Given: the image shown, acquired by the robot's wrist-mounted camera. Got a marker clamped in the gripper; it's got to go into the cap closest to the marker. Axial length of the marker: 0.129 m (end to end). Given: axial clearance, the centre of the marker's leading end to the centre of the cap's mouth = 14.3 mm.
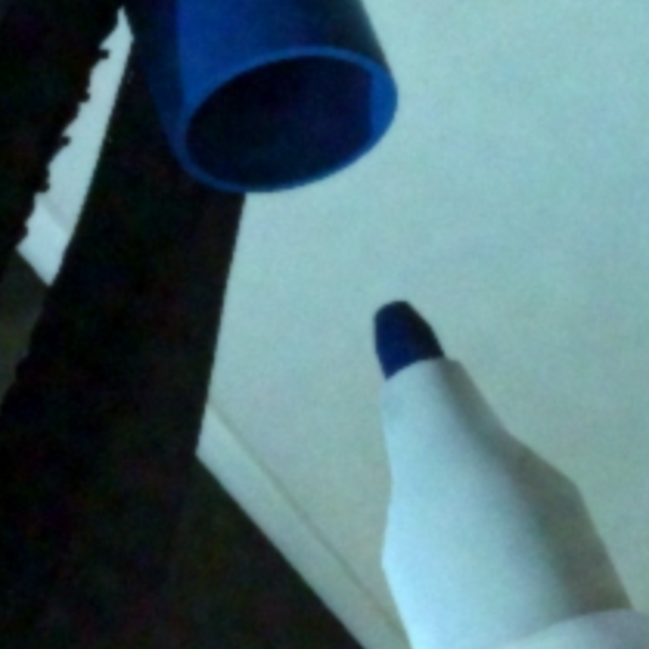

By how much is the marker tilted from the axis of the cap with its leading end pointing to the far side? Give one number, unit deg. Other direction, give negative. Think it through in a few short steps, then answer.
If it were straight, the marker would be seen about 62° from end-on
It's seen about 57° from end-on
Its rear end leans 62 - 57 = 5° to the near side, so its leading end points to the far side
Final answer: 5
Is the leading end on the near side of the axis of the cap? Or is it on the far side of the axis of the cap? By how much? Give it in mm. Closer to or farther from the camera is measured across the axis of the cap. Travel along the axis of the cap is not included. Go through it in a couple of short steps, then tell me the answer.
Leading end at x=389, y=304, cap at x=288, y=123
Gap along the axis ≈ 14.3 mm
Pushed straight in, it lands at x=321, y=129
Its miss has a component of 15.4 px to the far side
Scale that way ≈ 8.86 px/mm
Offset = 15.4 / 8.86 = 1.7 mm
Final answer: 1.7 mm to the far side
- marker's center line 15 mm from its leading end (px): x=468, y=497
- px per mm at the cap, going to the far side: 9.0
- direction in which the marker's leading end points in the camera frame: [-0.40, -0.84, 0.38]
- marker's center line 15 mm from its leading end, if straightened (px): x=467, y=505
